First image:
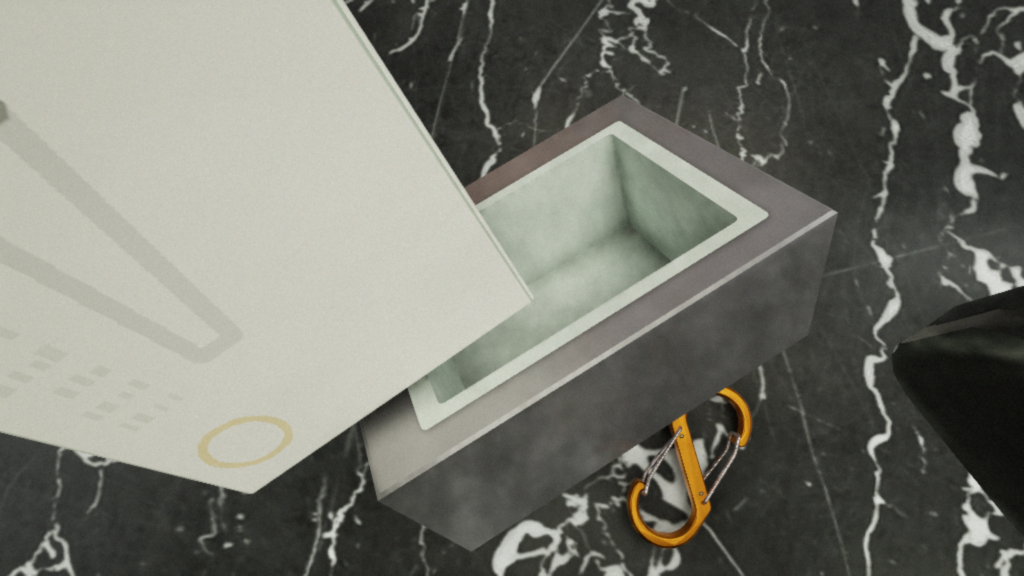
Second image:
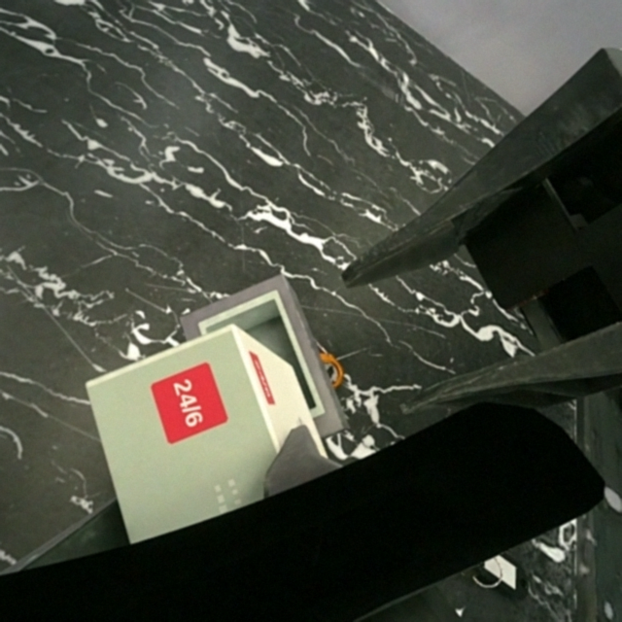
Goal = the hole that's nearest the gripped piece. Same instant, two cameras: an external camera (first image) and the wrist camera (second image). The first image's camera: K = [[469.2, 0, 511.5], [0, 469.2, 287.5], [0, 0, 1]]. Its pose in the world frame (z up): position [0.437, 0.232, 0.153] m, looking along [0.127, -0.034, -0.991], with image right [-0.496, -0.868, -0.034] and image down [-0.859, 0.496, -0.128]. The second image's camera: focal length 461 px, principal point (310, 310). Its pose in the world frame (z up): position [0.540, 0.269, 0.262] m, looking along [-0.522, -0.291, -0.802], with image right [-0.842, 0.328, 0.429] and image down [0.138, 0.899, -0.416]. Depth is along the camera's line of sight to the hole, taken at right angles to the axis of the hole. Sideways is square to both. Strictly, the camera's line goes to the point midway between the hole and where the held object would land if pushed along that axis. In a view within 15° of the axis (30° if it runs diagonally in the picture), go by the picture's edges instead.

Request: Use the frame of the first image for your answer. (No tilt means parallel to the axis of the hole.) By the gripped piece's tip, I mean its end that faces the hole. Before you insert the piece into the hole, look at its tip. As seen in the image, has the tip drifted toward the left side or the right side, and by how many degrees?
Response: The right side, 5 degrees
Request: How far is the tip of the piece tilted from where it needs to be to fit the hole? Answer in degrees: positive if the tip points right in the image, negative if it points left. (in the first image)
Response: +5°
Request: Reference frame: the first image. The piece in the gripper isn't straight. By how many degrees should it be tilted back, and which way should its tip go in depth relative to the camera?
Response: 3°, tip toward the camera
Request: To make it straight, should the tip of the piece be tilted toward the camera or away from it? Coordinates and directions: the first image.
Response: The tip should be tilted 3° toward the camera.
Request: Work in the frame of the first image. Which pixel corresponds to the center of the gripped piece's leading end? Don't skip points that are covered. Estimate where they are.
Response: (368, 322)
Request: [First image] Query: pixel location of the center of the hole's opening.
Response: (539, 246)
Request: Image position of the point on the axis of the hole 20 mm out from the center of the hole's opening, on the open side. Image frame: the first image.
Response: (502, 156)
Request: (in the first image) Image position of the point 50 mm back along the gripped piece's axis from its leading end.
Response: (44, 68)
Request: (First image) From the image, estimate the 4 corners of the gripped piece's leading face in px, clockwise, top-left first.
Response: (240, 339), (458, 188), (537, 300), (252, 496)
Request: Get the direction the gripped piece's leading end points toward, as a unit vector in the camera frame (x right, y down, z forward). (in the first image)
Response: [0.37, 0.53, 0.76]
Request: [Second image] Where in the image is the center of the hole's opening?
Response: (258, 365)
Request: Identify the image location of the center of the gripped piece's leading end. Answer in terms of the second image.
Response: (277, 435)
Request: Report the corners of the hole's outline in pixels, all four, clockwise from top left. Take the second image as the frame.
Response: (204, 328), (274, 298), (316, 406), (241, 438)
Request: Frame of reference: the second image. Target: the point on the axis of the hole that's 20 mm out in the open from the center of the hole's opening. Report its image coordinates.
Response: (246, 359)
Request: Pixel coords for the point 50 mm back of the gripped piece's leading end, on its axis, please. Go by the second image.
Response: (255, 446)
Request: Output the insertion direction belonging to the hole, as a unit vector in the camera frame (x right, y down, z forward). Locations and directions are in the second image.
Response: [0.16, 0.25, 0.95]
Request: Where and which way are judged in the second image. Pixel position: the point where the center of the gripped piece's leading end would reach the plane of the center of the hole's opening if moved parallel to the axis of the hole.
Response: (279, 435)
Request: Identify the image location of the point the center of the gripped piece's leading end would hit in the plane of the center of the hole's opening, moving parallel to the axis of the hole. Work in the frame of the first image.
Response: (380, 334)
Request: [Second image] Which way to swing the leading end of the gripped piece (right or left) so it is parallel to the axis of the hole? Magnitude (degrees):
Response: right, 5 deg
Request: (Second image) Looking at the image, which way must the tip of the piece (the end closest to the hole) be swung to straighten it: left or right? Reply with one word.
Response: right
